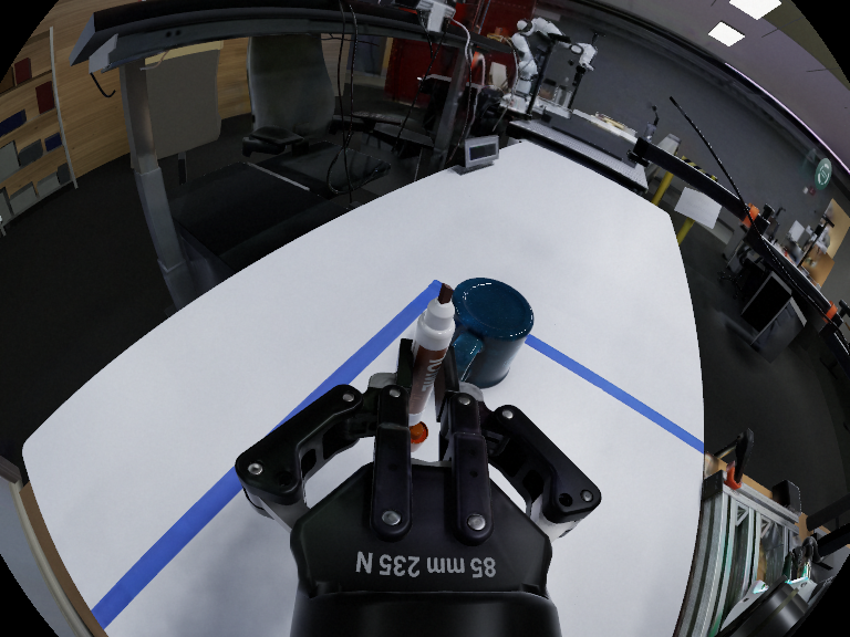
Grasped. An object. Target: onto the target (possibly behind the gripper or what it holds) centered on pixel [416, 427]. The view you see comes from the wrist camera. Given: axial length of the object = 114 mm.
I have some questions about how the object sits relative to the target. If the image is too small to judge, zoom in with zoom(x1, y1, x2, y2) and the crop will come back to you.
zoom(330, 350, 450, 470)
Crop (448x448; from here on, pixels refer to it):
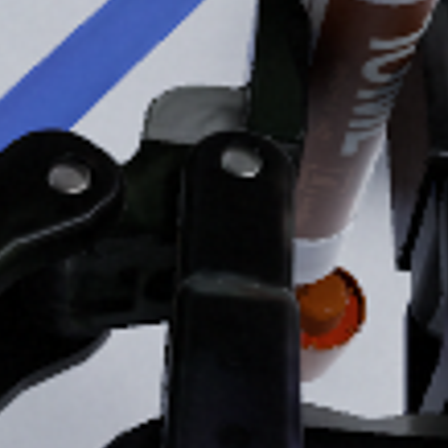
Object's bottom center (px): (292, 240)
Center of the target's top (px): (320, 291)
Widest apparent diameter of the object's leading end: 101 px
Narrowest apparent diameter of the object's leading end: 87 px
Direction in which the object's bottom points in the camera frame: [-0.18, 0.68, 0.71]
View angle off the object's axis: 28°
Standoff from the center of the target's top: 4 mm
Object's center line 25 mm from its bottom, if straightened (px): (313, 171)
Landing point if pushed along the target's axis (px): (289, 251)
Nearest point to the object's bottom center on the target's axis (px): (324, 281)

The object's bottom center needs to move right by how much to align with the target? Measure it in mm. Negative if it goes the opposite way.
+8

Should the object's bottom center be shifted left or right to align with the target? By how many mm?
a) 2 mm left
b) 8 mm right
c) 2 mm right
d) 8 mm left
b

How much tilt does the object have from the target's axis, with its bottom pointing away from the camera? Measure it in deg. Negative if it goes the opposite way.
0

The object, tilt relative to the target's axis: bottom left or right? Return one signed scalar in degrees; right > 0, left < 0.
0

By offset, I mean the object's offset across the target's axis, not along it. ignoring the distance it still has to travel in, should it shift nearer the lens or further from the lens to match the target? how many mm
nearer the lens, 6 mm

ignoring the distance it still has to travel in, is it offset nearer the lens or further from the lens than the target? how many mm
further from the lens, 6 mm
